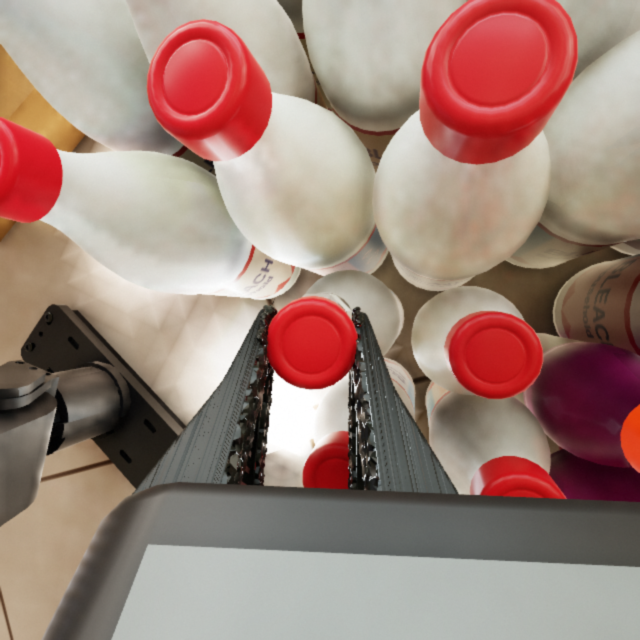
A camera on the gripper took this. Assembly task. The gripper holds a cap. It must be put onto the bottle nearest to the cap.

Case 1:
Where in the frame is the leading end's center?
(312, 338)
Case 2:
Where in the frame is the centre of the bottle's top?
(317, 323)
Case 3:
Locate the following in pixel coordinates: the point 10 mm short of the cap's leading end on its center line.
(311, 343)
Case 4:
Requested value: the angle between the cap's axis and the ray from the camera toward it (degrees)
8°
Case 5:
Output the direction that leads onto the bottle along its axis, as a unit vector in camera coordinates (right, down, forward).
[0.25, -0.02, 0.97]
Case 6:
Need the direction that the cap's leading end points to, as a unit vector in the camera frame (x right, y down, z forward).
[0.00, -0.09, 1.00]
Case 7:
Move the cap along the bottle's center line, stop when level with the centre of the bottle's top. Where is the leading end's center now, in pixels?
(320, 336)
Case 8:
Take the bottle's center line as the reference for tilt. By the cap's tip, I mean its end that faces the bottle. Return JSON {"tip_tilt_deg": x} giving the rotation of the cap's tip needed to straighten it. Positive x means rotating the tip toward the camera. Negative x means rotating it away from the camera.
{"tip_tilt_deg": 13}
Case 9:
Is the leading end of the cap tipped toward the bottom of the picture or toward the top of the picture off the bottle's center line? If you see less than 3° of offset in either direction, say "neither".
up
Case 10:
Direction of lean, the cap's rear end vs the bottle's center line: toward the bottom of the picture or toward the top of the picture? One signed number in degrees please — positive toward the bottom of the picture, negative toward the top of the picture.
6
